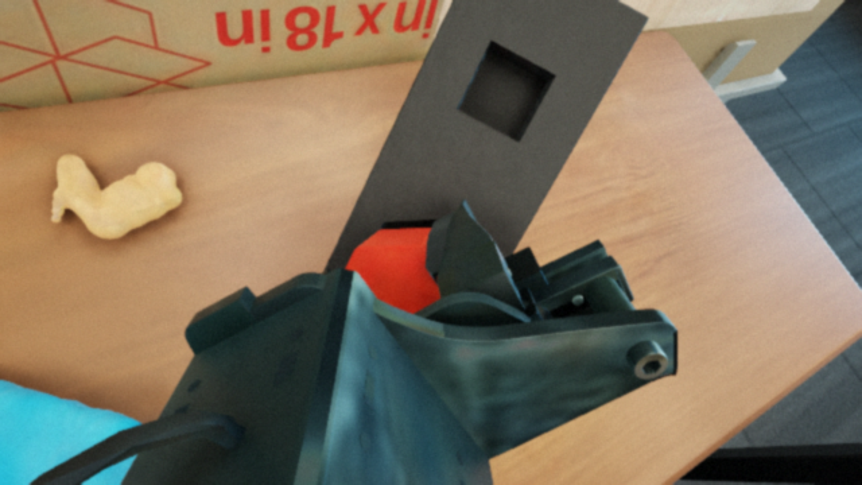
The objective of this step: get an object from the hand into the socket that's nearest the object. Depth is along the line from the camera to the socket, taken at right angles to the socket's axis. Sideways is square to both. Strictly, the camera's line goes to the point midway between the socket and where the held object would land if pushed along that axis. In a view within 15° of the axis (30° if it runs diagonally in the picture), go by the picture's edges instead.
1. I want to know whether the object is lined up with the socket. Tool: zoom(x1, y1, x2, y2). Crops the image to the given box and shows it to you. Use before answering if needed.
zoom(290, 140, 500, 350)
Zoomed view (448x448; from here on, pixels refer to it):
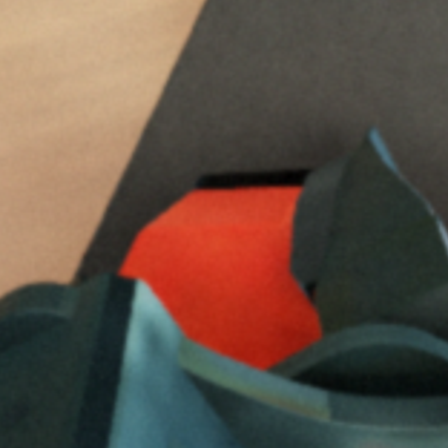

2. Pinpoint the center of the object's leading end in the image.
(258, 288)

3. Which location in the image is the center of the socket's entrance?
(265, 267)

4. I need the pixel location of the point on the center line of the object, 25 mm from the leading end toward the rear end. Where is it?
(226, 343)

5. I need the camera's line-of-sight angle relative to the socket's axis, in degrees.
16°

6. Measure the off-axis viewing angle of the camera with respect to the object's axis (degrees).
18°

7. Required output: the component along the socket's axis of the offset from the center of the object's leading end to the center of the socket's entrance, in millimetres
11.3 mm

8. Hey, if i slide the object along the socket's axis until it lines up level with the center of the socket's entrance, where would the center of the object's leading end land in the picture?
(266, 268)

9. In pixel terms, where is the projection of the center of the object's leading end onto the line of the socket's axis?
(258, 287)

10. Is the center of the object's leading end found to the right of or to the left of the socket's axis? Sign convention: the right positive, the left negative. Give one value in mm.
0.1

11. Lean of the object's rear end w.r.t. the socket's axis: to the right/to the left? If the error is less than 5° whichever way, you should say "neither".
neither

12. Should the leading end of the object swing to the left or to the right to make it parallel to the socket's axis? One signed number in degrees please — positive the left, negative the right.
3
